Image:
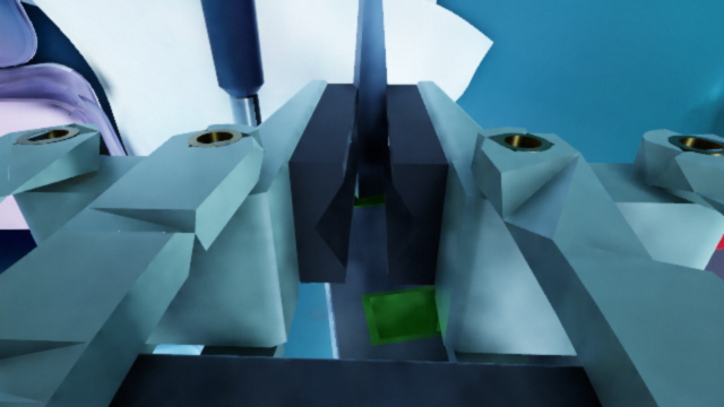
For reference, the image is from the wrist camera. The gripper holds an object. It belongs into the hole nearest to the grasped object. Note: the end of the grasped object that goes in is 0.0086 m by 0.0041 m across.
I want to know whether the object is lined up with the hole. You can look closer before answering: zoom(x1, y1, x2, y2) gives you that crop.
zoom(290, 80, 440, 230)
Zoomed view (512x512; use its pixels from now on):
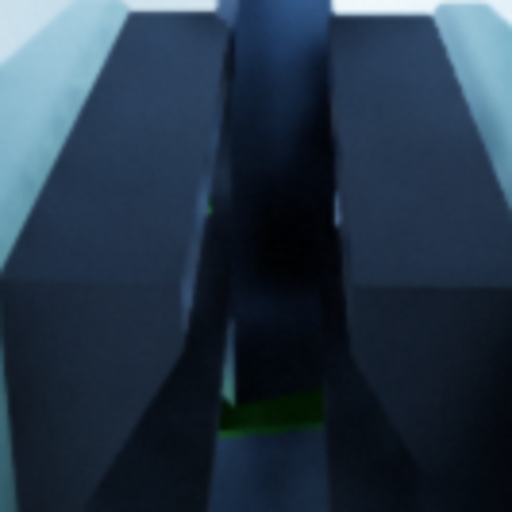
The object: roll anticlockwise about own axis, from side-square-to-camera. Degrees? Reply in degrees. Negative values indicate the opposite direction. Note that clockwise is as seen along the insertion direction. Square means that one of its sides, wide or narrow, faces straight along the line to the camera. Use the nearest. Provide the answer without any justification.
26
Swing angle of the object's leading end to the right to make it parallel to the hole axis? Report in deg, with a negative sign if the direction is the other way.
0
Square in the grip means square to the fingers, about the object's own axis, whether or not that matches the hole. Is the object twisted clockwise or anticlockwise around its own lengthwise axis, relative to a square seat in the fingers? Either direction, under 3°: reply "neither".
anticlockwise
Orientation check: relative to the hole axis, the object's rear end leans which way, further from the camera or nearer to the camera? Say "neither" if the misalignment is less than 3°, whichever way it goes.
further
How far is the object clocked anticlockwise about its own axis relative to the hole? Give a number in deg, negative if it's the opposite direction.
15
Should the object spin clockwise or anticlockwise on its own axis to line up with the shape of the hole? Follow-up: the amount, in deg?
15° clockwise
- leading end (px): [270, 387]
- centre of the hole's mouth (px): [276, 392]
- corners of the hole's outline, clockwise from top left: [181, 369], [349, 355], [378, 416], [196, 433]
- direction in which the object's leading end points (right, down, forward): [0.00, 0.89, 0.46]
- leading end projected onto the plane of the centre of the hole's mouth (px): [270, 394]
